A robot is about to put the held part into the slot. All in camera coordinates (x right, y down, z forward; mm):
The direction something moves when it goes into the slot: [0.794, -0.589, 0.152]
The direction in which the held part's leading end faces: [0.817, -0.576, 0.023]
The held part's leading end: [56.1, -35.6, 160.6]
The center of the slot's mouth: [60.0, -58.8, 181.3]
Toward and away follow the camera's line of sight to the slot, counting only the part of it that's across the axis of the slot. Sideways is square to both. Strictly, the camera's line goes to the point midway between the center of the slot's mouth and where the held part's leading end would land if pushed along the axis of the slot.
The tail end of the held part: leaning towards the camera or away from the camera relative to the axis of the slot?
Away

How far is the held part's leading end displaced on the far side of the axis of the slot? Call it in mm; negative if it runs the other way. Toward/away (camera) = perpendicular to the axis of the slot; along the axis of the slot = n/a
-18.3

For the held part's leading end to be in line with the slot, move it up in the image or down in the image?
Up
